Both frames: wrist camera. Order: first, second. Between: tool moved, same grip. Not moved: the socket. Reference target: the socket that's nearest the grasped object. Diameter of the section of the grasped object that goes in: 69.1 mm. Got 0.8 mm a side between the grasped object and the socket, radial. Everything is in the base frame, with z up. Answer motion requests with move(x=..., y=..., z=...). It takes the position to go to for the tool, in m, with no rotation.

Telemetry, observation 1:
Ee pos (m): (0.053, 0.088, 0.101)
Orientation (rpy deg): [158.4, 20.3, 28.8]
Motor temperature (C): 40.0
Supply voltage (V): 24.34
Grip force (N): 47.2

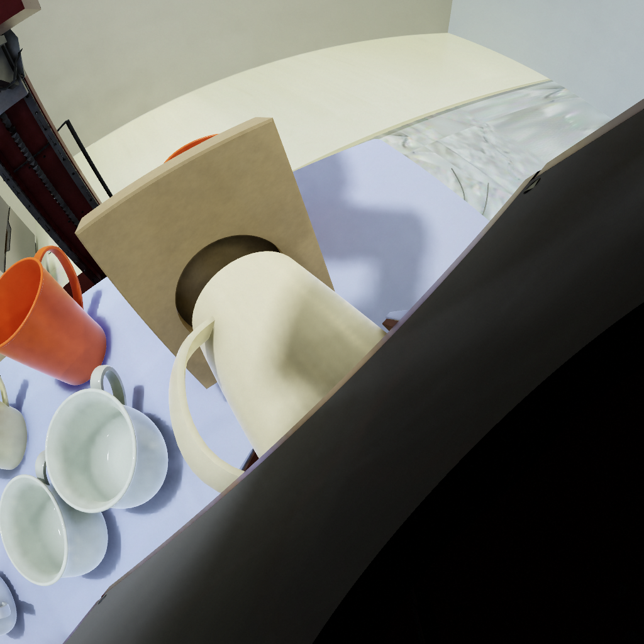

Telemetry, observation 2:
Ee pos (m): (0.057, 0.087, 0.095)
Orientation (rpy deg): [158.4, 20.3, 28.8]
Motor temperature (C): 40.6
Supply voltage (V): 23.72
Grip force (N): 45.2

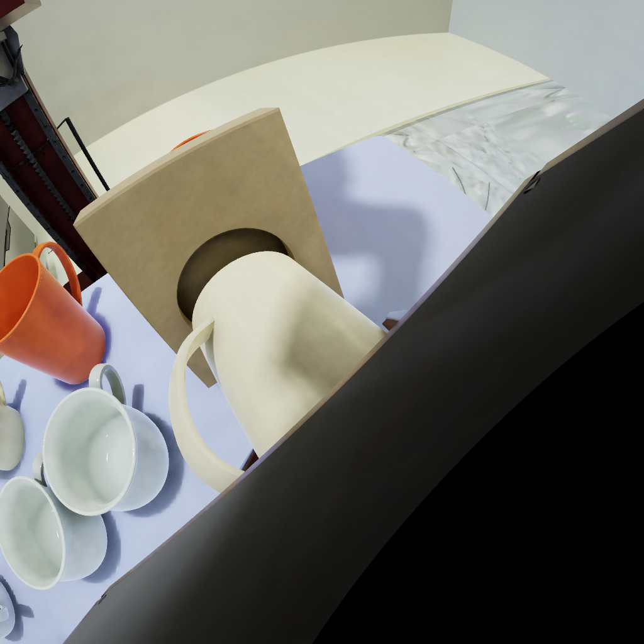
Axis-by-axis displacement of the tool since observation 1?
(0.004, -0.001, -0.006)

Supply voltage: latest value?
23.72 V
